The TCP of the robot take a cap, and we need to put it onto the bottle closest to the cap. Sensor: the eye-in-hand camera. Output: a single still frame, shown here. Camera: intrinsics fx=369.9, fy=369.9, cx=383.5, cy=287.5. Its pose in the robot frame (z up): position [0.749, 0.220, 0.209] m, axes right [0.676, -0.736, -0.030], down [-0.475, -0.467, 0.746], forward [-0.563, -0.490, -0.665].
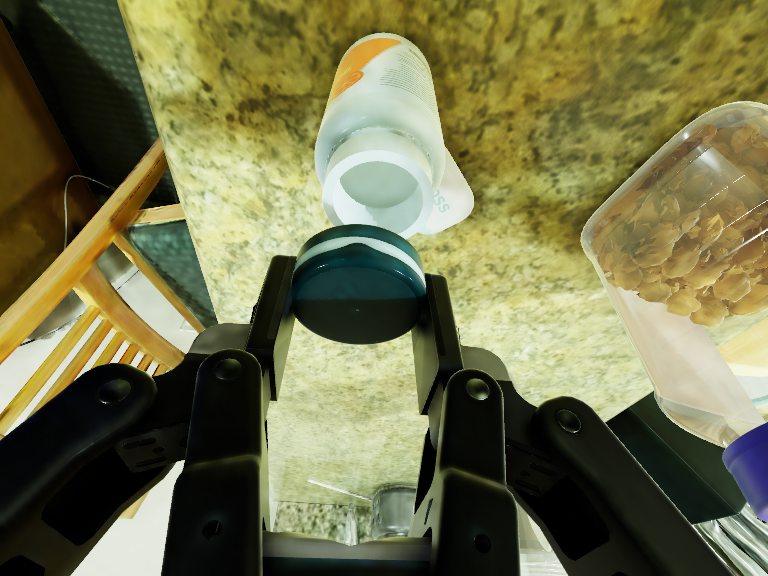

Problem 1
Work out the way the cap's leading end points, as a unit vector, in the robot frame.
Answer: [-0.01, 0.02, -1.00]
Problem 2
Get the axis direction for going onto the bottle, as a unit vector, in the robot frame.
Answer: [0.00, 0.00, -1.00]
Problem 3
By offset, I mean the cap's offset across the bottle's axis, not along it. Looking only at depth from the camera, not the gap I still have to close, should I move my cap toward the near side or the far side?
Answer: Toward the near side.
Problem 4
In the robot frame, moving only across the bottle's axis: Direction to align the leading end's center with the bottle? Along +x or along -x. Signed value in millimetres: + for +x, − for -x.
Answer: 9.9
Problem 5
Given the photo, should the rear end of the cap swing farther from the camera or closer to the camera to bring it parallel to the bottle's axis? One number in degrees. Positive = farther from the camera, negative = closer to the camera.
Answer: 0
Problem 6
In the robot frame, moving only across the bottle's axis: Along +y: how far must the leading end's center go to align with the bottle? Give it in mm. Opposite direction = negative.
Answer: 2.6
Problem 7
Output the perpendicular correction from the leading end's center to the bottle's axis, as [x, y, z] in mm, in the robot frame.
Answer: [9.9, 2.6, 0.0]
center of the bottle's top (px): [378, 203]
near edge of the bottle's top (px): [383, 150]
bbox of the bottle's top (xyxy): [322, 150, 433, 244]
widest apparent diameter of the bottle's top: 112 px
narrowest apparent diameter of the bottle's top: 93 px
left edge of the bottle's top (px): [321, 197]
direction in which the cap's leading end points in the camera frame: [0.01, -0.75, 0.66]
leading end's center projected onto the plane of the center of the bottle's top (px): [365, 223]
